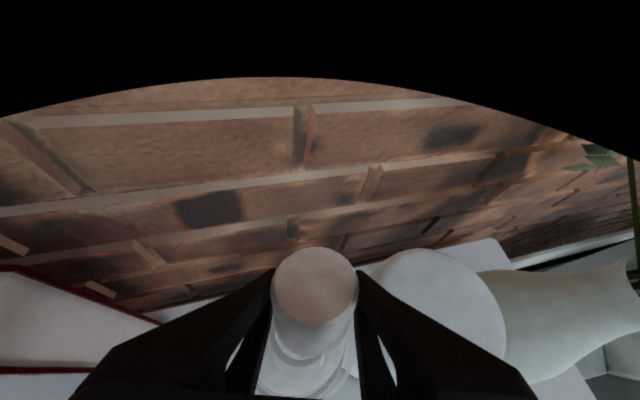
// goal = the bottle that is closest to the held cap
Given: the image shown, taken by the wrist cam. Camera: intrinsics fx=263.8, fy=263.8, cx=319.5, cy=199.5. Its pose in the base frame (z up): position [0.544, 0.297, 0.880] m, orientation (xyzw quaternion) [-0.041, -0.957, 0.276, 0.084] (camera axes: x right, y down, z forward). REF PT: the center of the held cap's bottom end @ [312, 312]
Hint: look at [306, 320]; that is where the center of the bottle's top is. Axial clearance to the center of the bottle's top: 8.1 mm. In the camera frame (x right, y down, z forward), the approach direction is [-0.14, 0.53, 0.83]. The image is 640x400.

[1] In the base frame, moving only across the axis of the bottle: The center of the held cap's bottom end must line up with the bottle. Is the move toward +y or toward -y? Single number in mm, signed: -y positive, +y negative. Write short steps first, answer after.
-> Move to the right ≈ -2.1 mm, along [-0.99, 0.13, 0.00]
Move toward the bottom of the picture ≈ 2.2 mm, along [0.13, 0.99, 0.00]
y: -2.1 × 0.13 + 2.2 × 0.99 = 1.9 mm
So: -1.9
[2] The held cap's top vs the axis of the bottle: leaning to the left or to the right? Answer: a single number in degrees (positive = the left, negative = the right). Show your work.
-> Leading end at [312, 312]
20 mm back along its center line: [314, 292]
If it were straight, that would be at [318, 304]
The difference has a component of 3.7 px to the left
At about 2.37 px/mm, that's 3.7 / 2.37 = 1.6 mm
Its top leans asin(1.6 / 20) = 5° that way, so its leading end points to the right
So: 5
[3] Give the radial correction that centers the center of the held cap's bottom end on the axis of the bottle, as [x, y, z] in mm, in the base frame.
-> [2.3, 2.0, 0.0]
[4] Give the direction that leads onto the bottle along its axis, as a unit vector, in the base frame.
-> [0.00, 0.00, -1.00]
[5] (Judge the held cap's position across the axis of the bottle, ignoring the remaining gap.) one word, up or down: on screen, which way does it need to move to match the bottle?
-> down
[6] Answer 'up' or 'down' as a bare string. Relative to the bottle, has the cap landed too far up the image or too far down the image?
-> up
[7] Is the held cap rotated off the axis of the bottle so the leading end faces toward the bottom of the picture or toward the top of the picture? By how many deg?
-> 14° down
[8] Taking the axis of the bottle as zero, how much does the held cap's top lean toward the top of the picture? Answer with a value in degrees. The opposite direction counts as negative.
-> 14
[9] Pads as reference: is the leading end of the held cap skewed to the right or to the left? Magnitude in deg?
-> 0°
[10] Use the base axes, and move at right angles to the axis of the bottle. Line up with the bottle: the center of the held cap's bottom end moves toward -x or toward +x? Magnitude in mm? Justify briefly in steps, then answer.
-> Move to the right ≈ -2.1 mm, along [-0.99, 0.13, 0.00]
Move toward the bottom of the picture ≈ 2.2 mm, along [0.13, 0.99, 0.00]
x: -2.1 × -0.99 + 2.2 × 0.13 = 2.4 mm
So: 2.4 mm +x
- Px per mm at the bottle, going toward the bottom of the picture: 2.2
